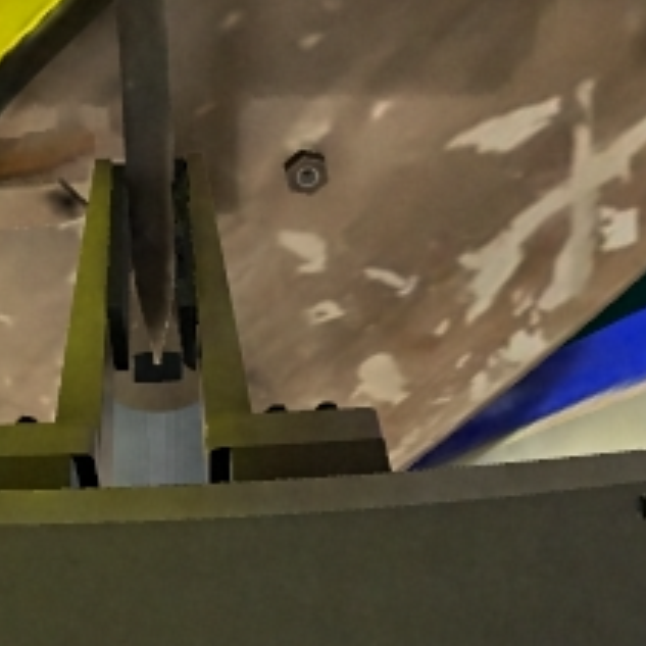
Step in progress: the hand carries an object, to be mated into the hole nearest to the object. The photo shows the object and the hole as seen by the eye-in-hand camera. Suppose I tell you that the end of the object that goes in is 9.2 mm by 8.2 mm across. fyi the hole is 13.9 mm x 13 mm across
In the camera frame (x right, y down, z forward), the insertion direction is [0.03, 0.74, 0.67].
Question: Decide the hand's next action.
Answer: Tilt the object's tail end 3 deg away from the camera, pivoting on its leading end. Twist it 12 deg counterclockwise, as seen from its tail end. Then guide it straight in.
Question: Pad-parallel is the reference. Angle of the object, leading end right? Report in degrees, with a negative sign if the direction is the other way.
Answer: -1
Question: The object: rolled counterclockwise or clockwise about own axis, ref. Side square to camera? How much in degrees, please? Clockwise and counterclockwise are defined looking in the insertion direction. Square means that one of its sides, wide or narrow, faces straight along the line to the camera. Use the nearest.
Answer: Unclear from this view: somewhere between 39 deg clockwise and 7 deg clockwise. I'd look again from closer, or from another side.
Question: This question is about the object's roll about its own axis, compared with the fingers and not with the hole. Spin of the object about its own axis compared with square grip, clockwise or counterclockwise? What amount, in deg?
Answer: Hard to tell from this view: somewhere between 23 deg clockwise and 9 deg counterclockwise. I'd look again from closer, or from another side.
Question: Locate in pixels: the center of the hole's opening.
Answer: (158, 366)
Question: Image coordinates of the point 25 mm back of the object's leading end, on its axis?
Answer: (156, 284)
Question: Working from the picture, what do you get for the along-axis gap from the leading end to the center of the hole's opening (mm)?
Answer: 5.1
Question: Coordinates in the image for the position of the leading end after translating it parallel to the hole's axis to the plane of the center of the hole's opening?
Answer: (160, 367)
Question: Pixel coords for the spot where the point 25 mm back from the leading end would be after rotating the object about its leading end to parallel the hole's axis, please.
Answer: (157, 281)
